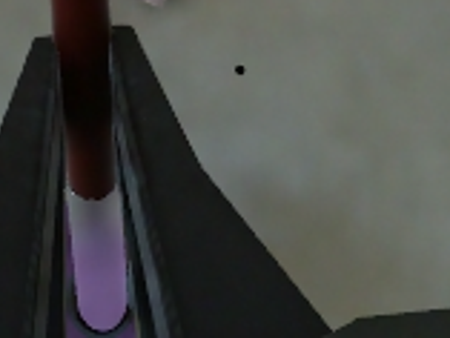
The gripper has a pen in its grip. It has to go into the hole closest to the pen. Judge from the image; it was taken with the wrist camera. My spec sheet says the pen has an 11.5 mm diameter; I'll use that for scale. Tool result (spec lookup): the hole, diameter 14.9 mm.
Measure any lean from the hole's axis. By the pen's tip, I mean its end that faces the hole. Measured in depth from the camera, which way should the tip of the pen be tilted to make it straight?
Toward the camera
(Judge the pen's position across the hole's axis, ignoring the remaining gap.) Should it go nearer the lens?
No
